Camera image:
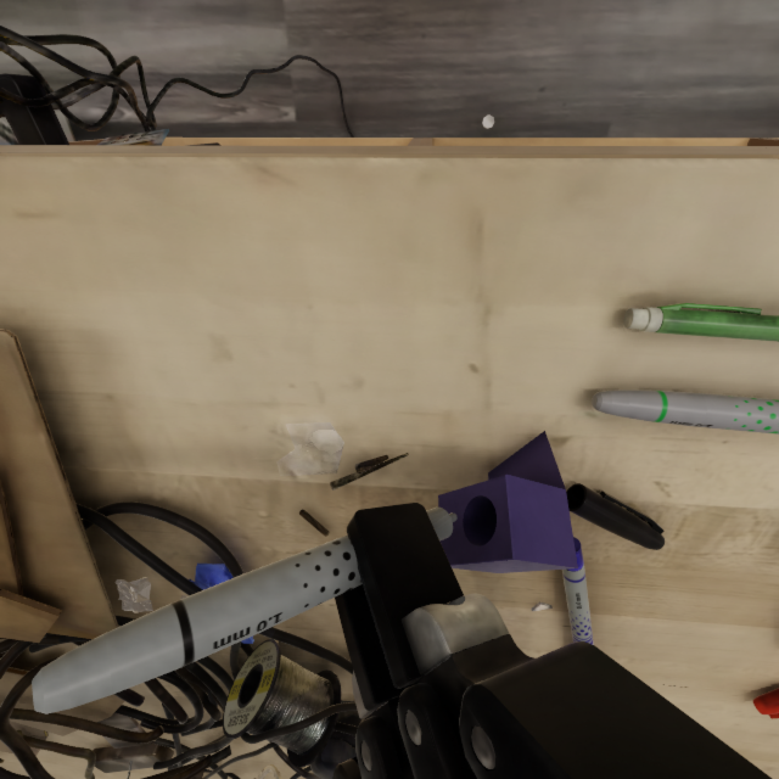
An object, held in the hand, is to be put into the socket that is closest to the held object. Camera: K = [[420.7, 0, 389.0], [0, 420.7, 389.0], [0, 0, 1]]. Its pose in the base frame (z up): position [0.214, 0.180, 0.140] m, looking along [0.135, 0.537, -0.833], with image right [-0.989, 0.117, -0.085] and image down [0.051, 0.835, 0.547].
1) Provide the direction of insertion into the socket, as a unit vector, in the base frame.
[-0.76, 0.58, -0.30]

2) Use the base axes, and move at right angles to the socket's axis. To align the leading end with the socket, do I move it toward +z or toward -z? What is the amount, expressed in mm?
+z, 0.7 mm

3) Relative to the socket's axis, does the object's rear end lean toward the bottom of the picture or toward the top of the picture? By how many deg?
down, 22.6°

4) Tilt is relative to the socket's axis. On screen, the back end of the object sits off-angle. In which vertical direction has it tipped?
Down

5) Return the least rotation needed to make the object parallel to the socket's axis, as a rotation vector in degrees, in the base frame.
[16, 17, -7]

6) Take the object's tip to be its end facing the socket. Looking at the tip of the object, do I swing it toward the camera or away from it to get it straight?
Toward

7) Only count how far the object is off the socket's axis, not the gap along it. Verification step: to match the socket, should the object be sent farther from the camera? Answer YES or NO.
NO
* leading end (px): (455, 516)
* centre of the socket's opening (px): (479, 520)
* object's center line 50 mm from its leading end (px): (318, 574)
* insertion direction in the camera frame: [0.85, 0.28, 0.45]
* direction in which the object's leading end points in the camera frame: [0.77, -0.09, 0.64]
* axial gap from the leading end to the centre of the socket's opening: 8.7 mm
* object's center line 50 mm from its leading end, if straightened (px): (309, 489)
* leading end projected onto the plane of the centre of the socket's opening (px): (476, 520)
